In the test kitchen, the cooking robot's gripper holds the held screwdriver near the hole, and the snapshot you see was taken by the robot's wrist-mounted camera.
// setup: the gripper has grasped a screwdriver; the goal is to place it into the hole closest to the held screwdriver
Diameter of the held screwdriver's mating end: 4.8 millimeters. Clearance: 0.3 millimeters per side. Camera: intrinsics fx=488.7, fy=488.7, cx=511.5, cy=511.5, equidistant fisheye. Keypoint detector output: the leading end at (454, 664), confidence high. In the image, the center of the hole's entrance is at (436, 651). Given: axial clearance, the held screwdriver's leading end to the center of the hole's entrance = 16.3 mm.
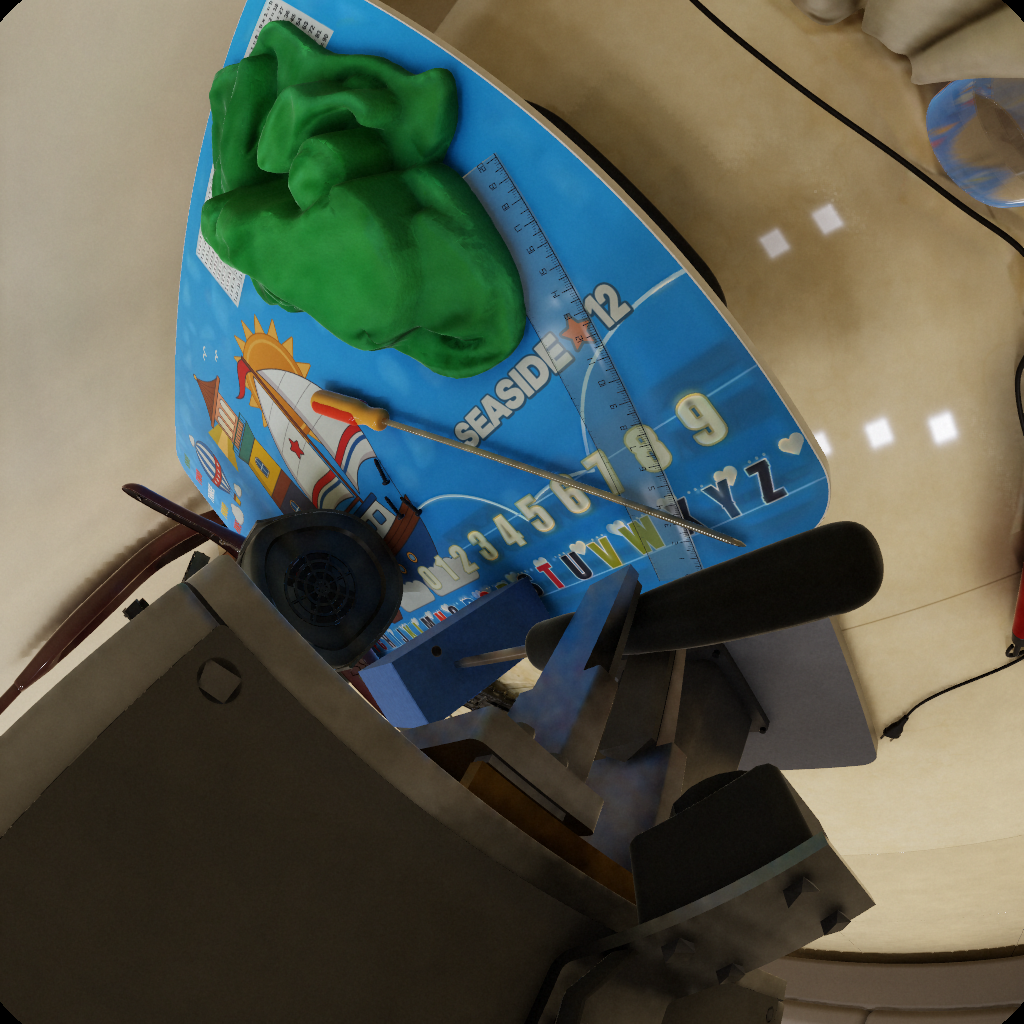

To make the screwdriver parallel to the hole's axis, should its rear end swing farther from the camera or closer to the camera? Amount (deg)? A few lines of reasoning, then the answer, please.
If it were straight, the screwdriver would be seen about 28° from end-on
It's seen about 26° from end-on
Its rear end leans 28 - 26 = 2° closer to the camera, so its leading end points farther from the camera
Answer: Farther, 2°
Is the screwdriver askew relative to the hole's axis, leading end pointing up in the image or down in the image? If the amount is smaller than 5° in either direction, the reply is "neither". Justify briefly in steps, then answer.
Leading end at (454, 664)
50 mm back along its center line: (509, 654)
If it were straight, that would be at (512, 650)
The difference has a component of 2.9 px down in the image
At about 2.51 px/mm, that's 2.9 / 2.51 = 1.2 mm
Its rear end leans asin(1.2 / 50) = 1° that way, so its leading end points up in the image
Answer: neither
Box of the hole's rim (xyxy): [431, 646, 441, 656]
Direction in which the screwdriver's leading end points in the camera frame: [-0.53, 0.34, 0.78]
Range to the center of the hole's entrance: 25.3 cm
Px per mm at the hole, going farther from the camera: 1.8
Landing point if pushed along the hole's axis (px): (440, 667)
